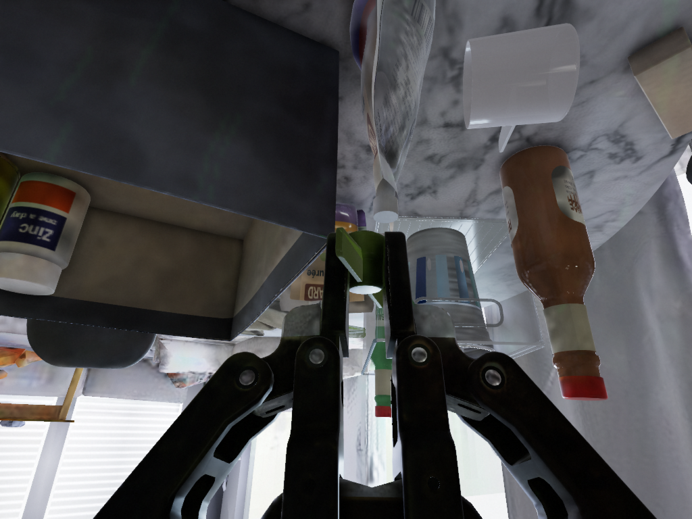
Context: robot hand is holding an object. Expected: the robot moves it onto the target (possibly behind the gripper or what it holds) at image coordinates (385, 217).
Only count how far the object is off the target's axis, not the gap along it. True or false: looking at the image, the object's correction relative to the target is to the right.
True

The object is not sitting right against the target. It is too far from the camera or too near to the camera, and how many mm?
Too near to the camera, by 3.9 mm.
